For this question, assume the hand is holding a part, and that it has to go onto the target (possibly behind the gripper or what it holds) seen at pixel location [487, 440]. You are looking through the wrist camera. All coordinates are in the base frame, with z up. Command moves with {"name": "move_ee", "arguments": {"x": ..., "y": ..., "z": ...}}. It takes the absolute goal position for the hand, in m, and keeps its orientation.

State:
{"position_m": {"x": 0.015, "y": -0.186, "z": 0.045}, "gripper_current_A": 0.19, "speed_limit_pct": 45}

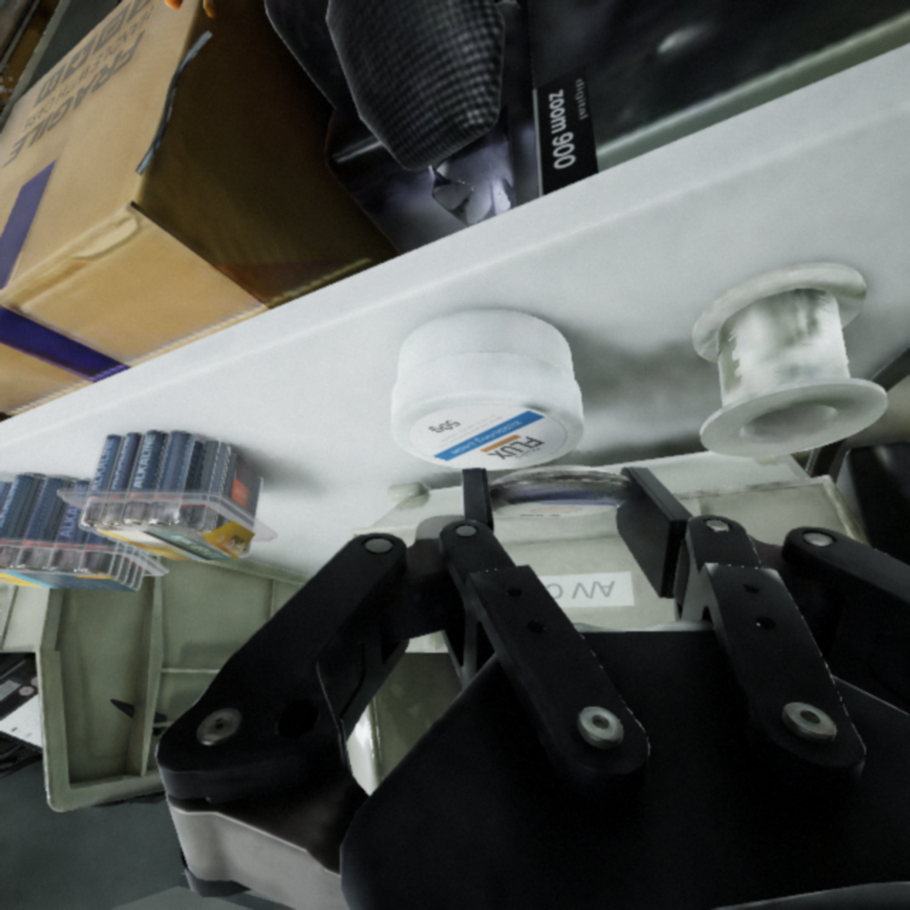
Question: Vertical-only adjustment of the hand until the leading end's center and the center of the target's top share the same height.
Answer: {"name": "move_ee", "arguments": {"x": 0.015, "y": -0.186, "z": 0.034}}
